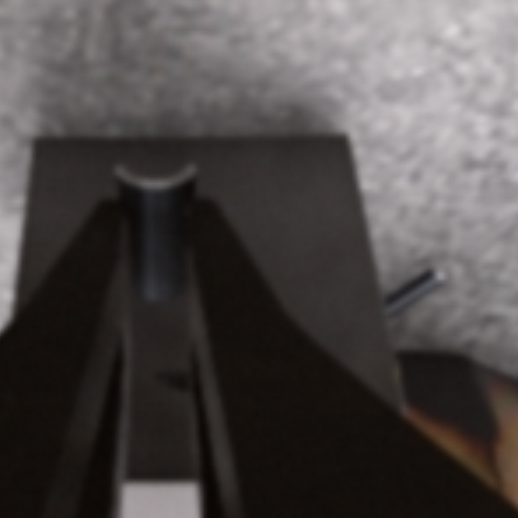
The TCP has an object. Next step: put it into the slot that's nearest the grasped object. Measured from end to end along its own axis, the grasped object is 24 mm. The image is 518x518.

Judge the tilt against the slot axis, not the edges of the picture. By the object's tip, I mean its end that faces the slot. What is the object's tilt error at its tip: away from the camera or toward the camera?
The tip is off by 4° away from the camera.

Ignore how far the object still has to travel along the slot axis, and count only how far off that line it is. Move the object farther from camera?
No

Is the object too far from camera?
Yes

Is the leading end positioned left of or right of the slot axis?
left

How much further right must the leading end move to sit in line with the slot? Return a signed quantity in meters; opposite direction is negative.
0.0041
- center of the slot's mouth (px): (190, 381)
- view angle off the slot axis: 31°
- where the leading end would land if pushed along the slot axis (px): (160, 369)
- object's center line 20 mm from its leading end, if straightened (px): (160, 186)
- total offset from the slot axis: 0.0046 m
